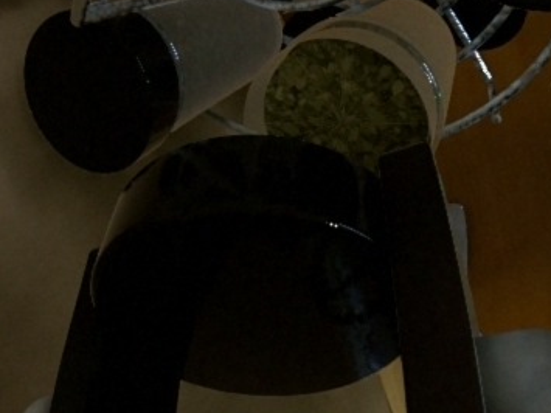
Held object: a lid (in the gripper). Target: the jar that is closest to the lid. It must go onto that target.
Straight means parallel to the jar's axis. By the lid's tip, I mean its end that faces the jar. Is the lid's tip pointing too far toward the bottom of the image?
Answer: No
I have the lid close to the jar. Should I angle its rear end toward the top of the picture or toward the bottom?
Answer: Top
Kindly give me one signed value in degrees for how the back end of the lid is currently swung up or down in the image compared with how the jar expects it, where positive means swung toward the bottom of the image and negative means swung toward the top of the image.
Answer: +12°
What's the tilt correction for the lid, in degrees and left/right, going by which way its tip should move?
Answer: 19° right
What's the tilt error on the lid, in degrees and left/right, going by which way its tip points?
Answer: 19° left
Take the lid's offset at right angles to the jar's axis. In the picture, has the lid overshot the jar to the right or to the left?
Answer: It has overshot to the left.
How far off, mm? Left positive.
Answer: 1 mm
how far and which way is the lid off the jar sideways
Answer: 1 mm left
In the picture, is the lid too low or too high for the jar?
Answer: It's too low in the picture.
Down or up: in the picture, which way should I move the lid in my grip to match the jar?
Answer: up
